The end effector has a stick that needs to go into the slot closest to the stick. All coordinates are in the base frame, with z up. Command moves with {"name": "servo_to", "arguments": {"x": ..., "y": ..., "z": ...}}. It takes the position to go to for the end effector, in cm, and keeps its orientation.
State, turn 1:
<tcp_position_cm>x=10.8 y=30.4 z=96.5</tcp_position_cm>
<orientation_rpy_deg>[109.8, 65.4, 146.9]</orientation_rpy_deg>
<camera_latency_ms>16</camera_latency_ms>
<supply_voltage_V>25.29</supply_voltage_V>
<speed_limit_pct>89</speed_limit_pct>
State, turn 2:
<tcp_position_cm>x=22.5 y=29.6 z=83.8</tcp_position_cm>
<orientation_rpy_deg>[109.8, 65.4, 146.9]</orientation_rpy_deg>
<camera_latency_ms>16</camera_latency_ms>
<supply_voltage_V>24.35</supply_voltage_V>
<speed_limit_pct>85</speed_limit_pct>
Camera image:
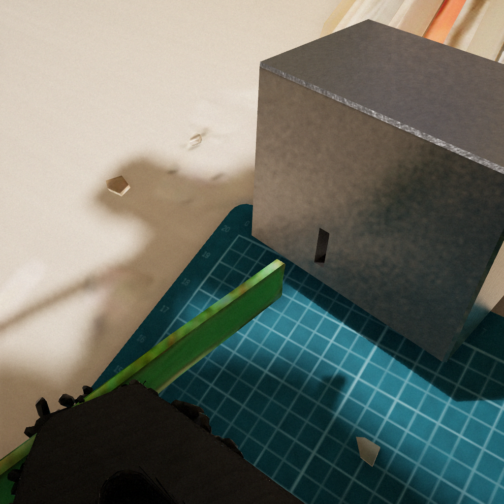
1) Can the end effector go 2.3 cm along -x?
{"name": "servo_to", "arguments": {"x": 20.2, "y": 29.6, "z": 83.8}}

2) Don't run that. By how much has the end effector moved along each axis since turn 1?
x=11.7 y=-0.8 z=-12.7
